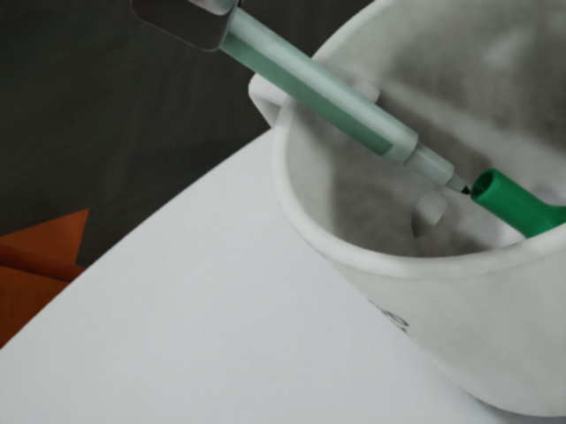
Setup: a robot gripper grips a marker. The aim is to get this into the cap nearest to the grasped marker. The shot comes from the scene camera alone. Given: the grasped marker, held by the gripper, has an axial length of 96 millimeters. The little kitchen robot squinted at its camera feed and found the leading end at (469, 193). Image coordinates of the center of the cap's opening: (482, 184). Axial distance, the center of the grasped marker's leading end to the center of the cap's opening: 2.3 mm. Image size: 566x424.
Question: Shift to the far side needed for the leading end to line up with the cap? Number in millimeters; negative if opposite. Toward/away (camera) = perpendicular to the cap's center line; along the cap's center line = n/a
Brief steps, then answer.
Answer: Leading end at (469, 193), cap at (482, 184)
Gap along the axis ≈ 2.3 mm
Pushed straight in, it lands at (476, 198)
Its miss has a component of 3.3 px to the near side
Scale that way ≈ 1.76 px/mm
Offset = 3.3 / 1.76 = 1.9 mm
So: +1.9
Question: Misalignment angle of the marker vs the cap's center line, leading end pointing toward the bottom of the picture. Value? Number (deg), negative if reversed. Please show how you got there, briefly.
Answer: Leading end at (469, 193)
50 mm back along its center line: (313, 86)
If it were straight, that would be at (312, 86)
The difference has a component of 0.7 px toward the top of the picture
At about 4.22 px/mm, that's 0.7 / 4.22 = 0.2 mm
Its rear end leans asin(0.2 / 50) = 0° that way
So: 0
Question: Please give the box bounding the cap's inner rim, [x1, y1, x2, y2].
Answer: [473, 172, 492, 195]
